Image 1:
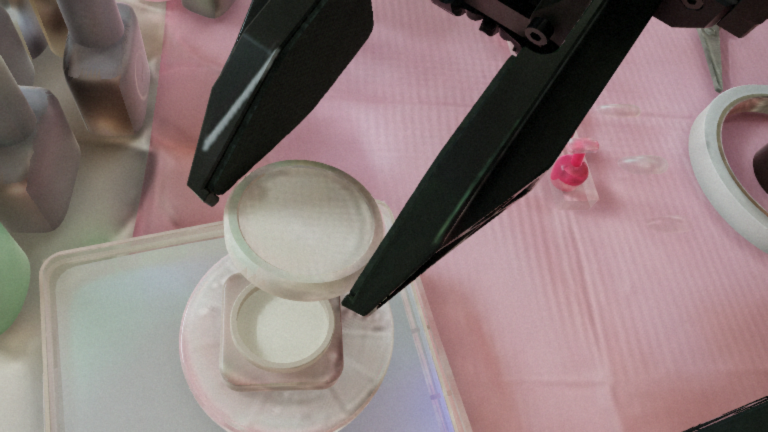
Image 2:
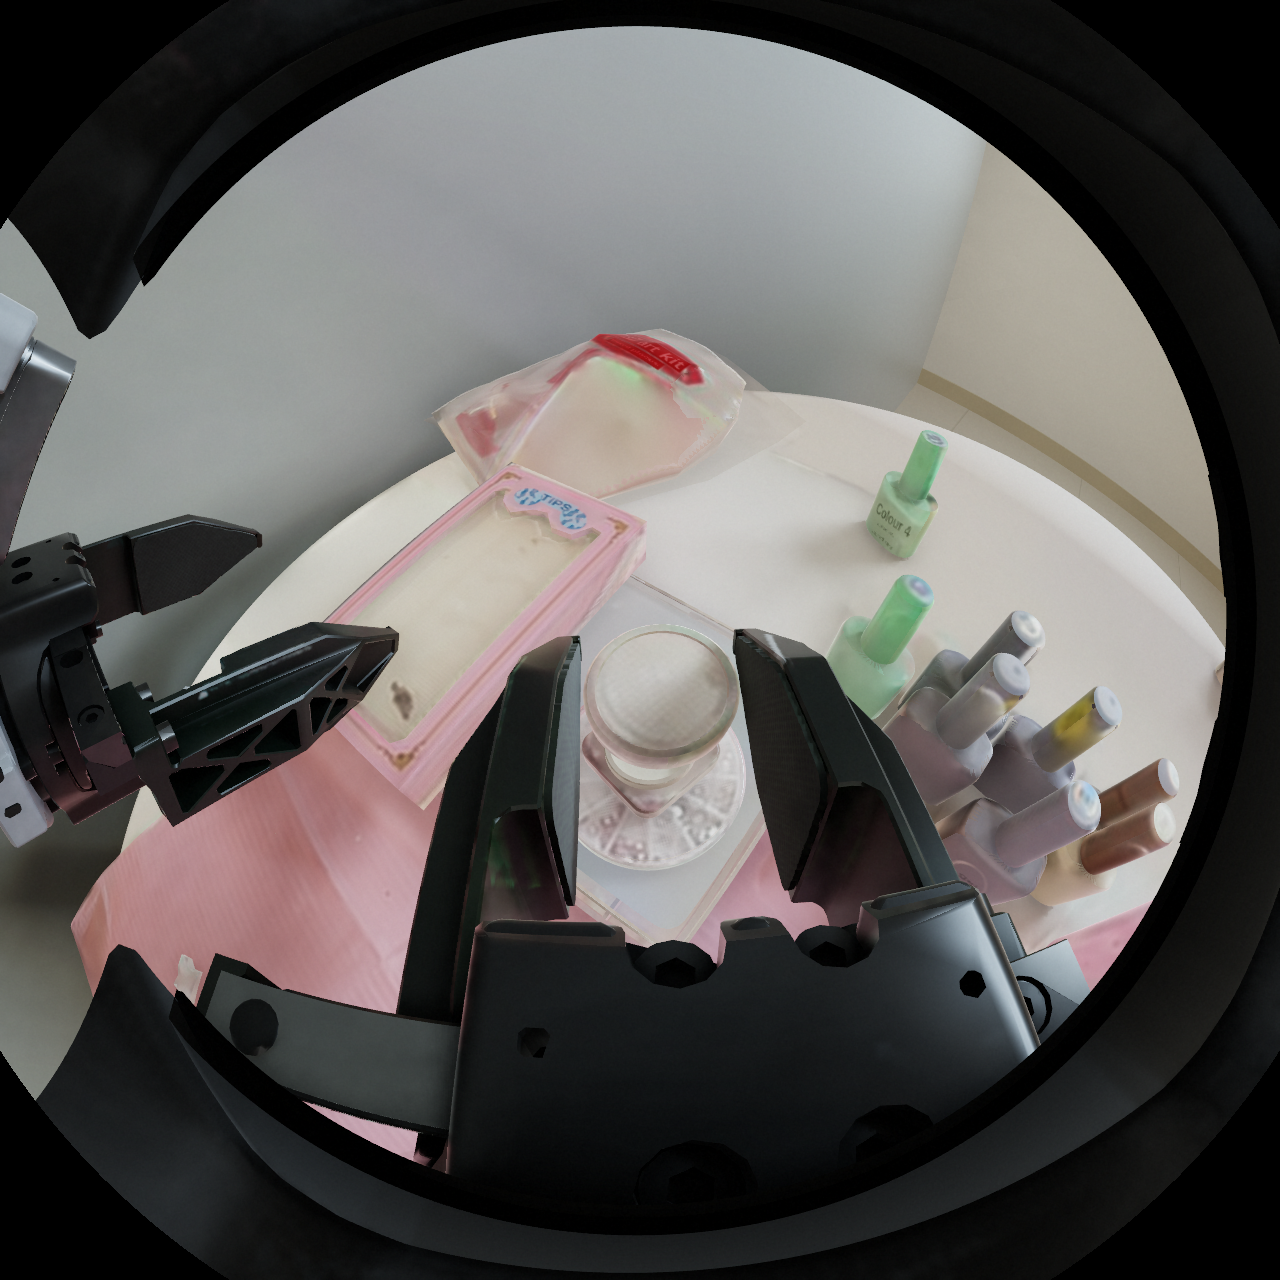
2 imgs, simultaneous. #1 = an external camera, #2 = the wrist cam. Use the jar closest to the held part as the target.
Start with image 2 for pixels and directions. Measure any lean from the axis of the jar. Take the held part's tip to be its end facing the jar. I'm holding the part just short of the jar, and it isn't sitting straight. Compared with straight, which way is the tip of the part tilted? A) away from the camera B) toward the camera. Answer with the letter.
A
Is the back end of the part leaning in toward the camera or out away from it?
toward
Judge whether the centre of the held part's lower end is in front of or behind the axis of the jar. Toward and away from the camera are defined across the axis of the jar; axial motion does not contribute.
in front
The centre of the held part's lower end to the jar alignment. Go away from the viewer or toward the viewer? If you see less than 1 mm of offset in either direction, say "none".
away
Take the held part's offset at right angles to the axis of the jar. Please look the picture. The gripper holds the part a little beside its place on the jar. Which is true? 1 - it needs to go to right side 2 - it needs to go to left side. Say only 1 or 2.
2
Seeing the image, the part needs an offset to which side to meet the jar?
The left
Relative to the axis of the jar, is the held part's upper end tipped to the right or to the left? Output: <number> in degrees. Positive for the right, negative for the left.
0.9
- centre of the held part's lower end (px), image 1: [303, 234]
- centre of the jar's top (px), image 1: [282, 319]
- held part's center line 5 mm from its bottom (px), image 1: [306, 221]
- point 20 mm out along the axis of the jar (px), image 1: [284, 289]
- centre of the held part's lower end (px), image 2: [661, 700]
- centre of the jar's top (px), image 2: [651, 741]
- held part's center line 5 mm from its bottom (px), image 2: [662, 690]
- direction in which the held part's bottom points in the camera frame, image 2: [-0.02, 0.48, 0.88]
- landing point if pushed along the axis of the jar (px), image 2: [654, 762]
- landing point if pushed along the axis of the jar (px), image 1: [296, 300]
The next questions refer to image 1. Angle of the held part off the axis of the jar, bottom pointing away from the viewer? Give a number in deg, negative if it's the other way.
-4.4
